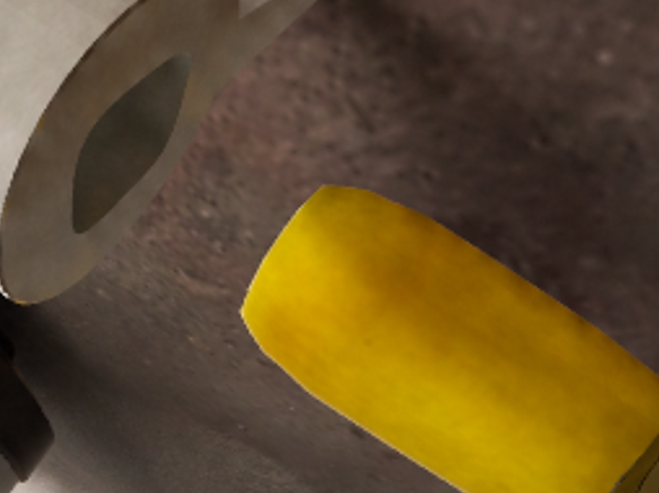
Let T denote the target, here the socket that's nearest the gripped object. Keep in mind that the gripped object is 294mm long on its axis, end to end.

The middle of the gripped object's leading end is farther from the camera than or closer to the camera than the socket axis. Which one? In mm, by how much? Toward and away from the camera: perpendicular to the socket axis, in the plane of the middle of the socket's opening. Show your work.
Leading end at (275, 246), socket at (131, 143)
Gap along the axis ≈ 31.3 mm
Pushed straight in, it lands at (127, 149)
Its miss has a component of 0.6 px closer to the camera
Scale that way ≈ 1.89 px/mm
Offset = 0.6 / 1.89 = 0.3 mm
Answer: 0.3 mm closer
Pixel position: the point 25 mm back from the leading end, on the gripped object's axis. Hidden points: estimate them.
(399, 326)
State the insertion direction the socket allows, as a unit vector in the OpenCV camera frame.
[-0.84, -0.54, -0.06]
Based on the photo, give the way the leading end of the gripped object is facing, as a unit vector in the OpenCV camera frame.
[-0.84, -0.54, -0.06]
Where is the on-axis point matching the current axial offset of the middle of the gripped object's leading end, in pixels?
(279, 240)
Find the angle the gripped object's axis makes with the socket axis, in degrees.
0
